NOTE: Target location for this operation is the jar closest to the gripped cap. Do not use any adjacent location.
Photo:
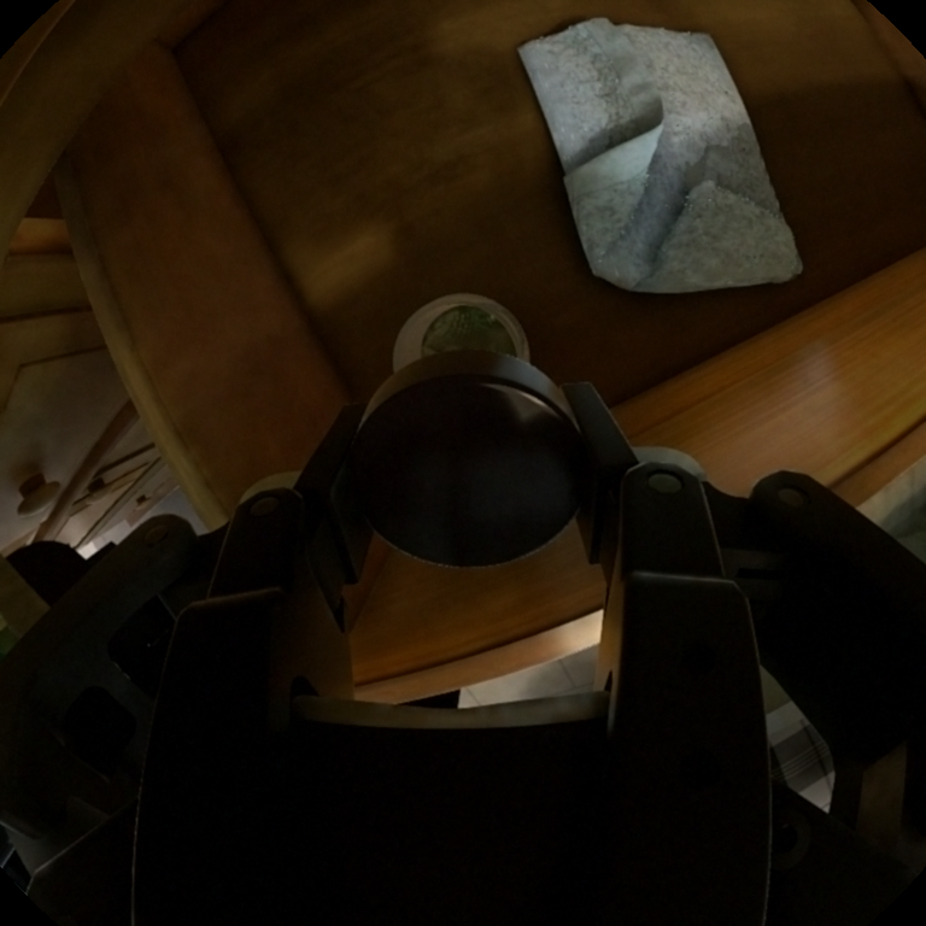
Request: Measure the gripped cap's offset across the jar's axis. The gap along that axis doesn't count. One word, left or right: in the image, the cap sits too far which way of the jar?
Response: right

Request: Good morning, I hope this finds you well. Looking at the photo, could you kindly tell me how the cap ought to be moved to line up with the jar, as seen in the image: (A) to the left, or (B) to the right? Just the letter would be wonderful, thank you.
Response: A

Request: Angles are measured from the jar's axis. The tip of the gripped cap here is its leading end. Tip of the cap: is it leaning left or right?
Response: Left.

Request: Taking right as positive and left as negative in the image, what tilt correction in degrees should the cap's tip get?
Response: 5°

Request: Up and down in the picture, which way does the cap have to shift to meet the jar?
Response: Up

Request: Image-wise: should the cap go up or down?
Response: Up

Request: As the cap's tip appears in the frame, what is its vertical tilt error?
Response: Tip tilted up

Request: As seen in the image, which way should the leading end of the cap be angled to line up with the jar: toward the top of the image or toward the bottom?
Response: bottom

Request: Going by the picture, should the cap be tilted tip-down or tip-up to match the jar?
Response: tip-down
